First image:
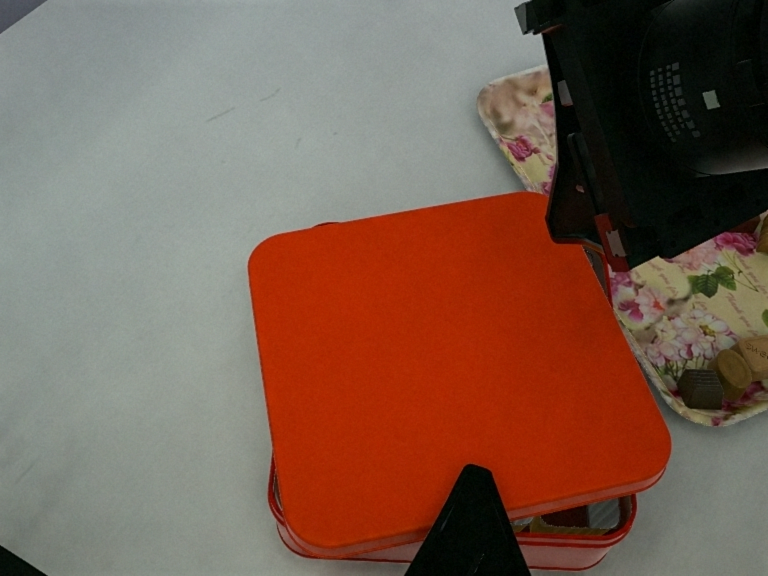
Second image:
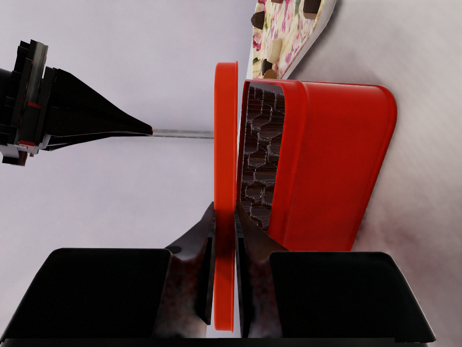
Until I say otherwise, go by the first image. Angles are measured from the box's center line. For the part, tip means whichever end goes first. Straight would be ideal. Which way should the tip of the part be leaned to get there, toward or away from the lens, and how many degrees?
Away from the lens, 5°

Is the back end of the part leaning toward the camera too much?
No

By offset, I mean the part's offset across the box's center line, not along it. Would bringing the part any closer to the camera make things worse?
Yes

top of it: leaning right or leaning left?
left

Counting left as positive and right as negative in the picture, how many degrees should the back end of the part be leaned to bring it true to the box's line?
-3°

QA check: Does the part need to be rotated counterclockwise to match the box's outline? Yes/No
No

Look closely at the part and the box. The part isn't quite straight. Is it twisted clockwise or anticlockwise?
anticlockwise

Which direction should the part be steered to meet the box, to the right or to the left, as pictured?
It should be steered to the right.

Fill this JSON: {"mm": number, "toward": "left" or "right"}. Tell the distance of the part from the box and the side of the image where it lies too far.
{"mm": 6.7, "toward": "left"}
